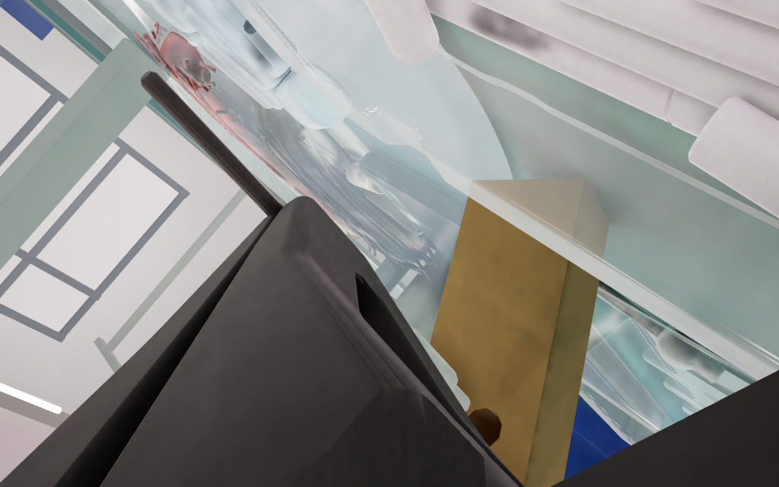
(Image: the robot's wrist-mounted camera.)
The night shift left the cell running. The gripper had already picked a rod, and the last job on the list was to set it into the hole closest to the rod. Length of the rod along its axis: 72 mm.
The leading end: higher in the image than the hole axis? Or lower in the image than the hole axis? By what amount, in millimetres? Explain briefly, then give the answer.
Leading end at (463, 406), hole at (482, 428)
Gap along the axis ≈ 6.7 mm
Pushed straight in, it lands at (478, 418)
Its miss has a component of 10.0 px toward the top of the picture
Scale that way ≈ 5.84 px/mm
Offset = 10.0 / 5.84 = 1.7 mm
Answer: 1.7 mm higher

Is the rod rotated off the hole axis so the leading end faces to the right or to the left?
right

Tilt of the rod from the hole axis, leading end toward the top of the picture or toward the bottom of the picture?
down

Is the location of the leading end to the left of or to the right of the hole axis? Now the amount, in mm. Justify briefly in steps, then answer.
Leading end at (463, 406), hole at (482, 428)
Gap along the axis ≈ 6.7 mm
Pushed straight in, it lands at (478, 418)
Its miss has a component of 2.9 px to the left
Scale that way ≈ 5.65 px/mm
Offset = 2.9 / 5.65 = 0.5 mm
Answer: 0.5 mm left
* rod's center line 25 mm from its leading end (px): (377, 317)
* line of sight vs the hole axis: 27 degrees
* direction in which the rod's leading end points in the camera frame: [0.54, 0.63, 0.56]
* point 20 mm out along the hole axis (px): (431, 390)
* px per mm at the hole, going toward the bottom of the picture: 5.9
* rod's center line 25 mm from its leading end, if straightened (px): (392, 351)
